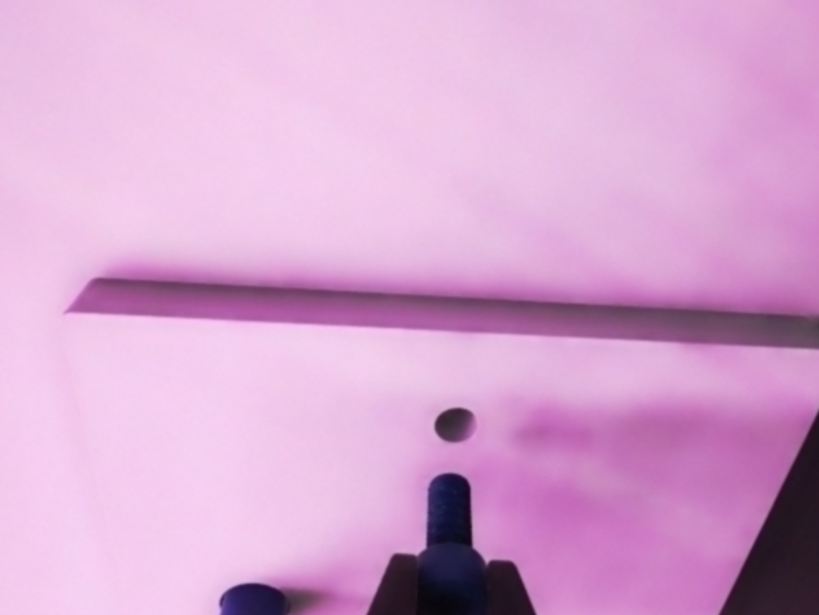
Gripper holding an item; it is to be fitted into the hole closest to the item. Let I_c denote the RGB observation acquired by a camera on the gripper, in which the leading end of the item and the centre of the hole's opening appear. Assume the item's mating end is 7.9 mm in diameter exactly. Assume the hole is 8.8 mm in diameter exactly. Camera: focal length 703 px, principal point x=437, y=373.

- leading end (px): x=449, y=487
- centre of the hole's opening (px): x=456, y=425
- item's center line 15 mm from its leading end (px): x=449, y=546
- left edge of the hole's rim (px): x=435, y=427
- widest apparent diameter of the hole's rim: 43 px
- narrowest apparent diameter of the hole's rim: 33 px
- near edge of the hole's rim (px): x=455, y=408
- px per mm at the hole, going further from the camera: 3.8
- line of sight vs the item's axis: 42°
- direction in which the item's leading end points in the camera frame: [0.01, -0.53, 0.84]
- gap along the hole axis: 15.5 mm
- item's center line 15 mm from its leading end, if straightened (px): x=454, y=548
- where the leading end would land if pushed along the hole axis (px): x=444, y=434
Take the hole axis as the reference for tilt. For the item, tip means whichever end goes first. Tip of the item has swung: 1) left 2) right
2
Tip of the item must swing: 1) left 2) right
1
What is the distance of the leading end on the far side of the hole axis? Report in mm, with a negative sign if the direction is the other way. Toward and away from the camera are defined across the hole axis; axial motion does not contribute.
2.1
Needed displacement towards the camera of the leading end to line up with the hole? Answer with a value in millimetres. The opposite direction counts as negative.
2.1
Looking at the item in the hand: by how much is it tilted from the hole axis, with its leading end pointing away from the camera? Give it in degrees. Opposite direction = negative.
2
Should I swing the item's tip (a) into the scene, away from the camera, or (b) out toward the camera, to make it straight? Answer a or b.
b
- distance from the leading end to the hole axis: 3.4 mm
